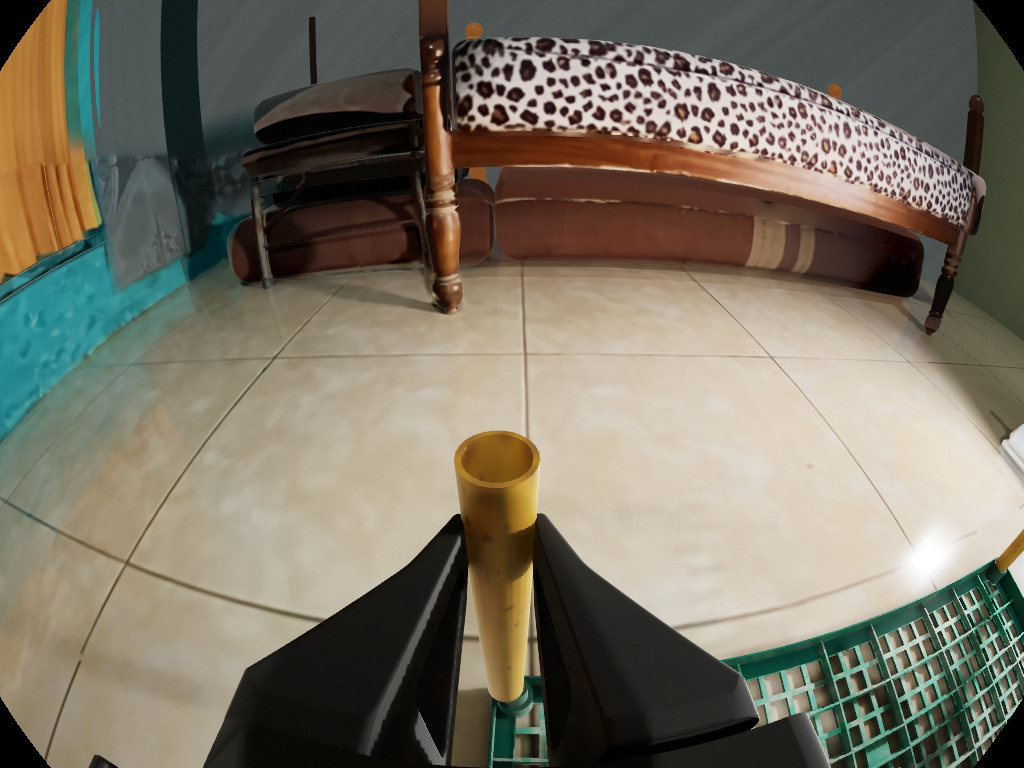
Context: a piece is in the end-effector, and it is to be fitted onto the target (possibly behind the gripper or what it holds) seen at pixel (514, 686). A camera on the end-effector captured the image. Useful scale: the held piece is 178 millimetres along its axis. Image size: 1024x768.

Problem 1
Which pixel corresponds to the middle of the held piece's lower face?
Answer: (505, 686)
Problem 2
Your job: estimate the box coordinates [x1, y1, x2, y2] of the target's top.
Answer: [501, 674, 527, 698]
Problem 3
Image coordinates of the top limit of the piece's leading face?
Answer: (505, 671)
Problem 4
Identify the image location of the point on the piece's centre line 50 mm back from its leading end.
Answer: (504, 658)
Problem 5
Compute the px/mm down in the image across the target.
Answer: 1.5
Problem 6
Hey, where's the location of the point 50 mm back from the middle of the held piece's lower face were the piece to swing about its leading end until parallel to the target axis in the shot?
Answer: (502, 661)
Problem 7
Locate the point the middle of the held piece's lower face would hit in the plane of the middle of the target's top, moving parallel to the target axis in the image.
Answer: (505, 690)
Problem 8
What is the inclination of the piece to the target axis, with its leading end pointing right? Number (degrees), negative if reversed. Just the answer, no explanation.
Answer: -1
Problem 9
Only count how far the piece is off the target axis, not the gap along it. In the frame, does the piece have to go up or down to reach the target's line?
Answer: It has to go up in the frame.
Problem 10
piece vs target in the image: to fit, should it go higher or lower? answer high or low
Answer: high
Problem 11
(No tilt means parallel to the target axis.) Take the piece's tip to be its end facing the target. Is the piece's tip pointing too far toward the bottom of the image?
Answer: Yes
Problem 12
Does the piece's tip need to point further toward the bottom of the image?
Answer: No
